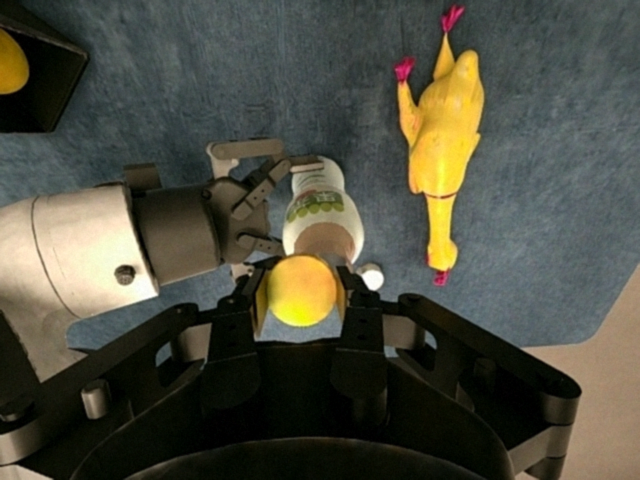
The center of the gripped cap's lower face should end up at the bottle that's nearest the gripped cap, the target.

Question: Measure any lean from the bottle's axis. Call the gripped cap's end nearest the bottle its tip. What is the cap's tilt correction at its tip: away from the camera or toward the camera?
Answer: The tip needs 26° toward the camera.

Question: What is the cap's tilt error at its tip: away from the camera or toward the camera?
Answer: The tip is off by 26° away from the camera.

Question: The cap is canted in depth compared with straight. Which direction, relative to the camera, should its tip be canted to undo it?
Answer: Toward the camera

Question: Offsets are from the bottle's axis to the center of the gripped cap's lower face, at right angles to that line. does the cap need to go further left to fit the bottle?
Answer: no

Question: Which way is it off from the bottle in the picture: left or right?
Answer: Left

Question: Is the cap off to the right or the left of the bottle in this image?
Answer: The left
